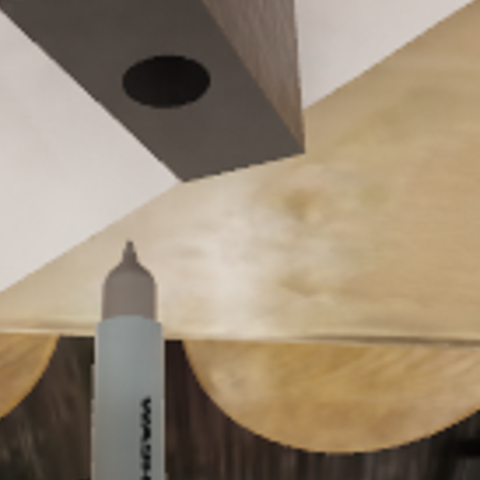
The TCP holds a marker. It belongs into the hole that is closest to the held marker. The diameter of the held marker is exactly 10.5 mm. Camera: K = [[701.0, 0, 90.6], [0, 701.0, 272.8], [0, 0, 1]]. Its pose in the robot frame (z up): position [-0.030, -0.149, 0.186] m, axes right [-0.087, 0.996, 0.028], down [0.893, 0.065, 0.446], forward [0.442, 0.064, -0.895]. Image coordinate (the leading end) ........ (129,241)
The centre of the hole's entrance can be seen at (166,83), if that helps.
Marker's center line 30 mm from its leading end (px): (128,426)
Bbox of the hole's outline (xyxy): [122, 55, 210, 107]
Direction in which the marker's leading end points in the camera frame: [0.03, -0.92, 0.39]
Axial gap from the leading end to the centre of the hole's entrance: 30.8 mm
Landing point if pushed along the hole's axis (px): (133,81)
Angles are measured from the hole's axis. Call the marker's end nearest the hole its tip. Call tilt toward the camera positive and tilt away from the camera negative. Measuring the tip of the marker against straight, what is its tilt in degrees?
-3°
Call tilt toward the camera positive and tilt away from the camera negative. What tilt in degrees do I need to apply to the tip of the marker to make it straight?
+3°
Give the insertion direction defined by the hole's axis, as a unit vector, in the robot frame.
[-0.69, 0.00, -0.72]
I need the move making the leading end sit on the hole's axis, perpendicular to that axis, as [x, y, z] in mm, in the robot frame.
[-0.2, 5.8, 0.2]
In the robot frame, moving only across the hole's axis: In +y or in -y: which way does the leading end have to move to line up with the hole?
+y
